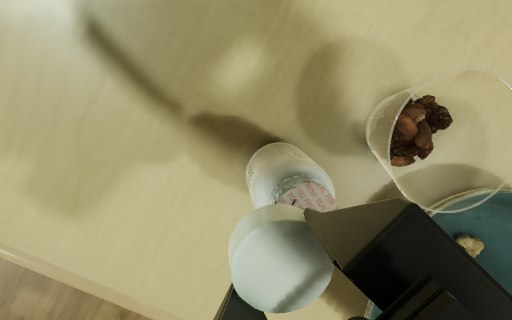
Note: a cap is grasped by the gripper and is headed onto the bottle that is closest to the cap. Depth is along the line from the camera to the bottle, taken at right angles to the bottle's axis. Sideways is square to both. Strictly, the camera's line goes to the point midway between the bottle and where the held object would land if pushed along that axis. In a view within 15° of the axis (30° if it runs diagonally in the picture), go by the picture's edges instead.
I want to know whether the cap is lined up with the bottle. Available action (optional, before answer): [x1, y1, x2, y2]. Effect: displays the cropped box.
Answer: [160, 70, 410, 320]
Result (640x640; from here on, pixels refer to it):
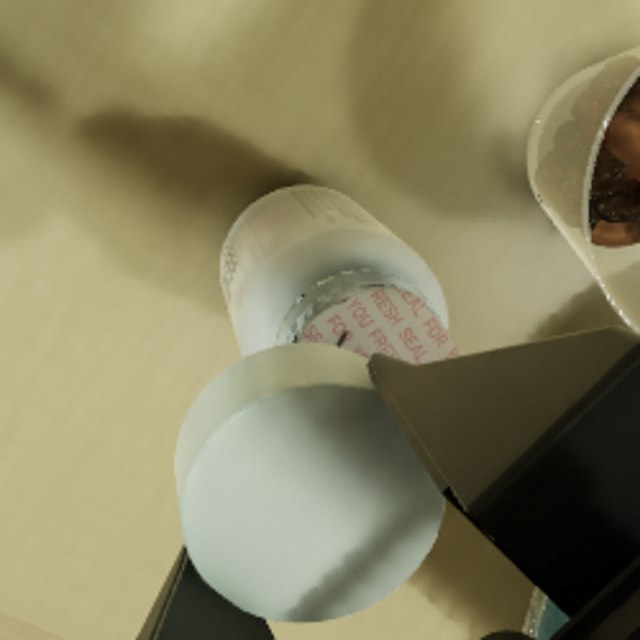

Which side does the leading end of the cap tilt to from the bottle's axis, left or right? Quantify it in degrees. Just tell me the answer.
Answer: 0°

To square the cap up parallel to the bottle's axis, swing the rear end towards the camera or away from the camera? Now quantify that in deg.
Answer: towards, 1°
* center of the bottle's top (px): (376, 376)
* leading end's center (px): (297, 456)
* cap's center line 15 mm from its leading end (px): (314, 502)
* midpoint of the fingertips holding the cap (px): (309, 468)
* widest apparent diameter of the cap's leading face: 245 px
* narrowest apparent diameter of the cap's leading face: 216 px
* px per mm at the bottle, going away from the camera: 4.4
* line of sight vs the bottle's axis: 28°
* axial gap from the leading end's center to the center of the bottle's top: 22.7 mm
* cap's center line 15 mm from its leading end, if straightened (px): (313, 501)
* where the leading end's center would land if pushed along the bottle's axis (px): (278, 402)
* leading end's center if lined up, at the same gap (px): (409, 425)
